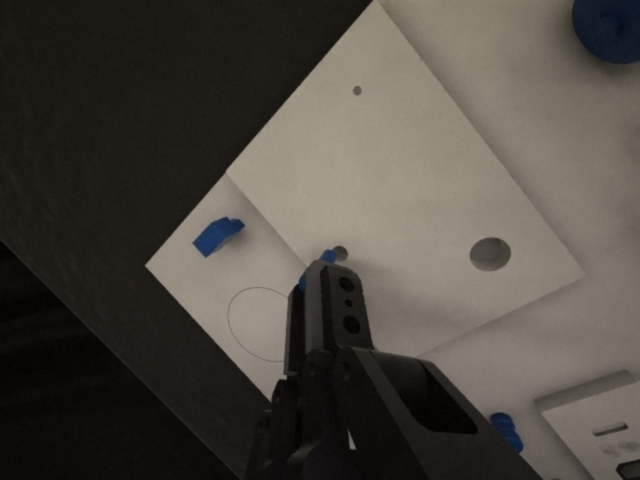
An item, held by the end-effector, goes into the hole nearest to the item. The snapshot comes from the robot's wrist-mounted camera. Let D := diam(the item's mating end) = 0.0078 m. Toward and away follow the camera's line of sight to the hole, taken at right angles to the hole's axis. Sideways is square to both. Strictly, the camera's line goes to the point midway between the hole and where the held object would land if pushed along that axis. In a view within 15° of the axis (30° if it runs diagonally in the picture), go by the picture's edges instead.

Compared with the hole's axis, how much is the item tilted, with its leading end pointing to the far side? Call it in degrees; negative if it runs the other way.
-11

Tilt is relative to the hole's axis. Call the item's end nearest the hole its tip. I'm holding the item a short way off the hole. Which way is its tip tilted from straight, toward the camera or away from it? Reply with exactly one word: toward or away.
toward

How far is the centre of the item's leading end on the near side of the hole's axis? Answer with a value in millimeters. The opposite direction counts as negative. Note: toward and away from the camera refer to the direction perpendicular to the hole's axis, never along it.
0.5

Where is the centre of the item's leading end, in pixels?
(330, 255)

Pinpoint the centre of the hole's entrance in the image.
(339, 253)

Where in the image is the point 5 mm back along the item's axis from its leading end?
(327, 260)

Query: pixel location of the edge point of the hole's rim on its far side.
(335, 260)

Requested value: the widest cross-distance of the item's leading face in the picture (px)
15 px

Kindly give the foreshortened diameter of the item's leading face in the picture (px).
12 px

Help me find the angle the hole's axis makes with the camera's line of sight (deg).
24 deg

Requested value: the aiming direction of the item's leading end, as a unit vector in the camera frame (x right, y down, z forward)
[0.33, -0.45, 0.83]

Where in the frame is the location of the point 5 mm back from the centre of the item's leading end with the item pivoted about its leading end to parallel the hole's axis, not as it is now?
(327, 259)

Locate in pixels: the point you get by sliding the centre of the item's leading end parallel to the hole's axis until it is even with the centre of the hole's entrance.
(333, 249)
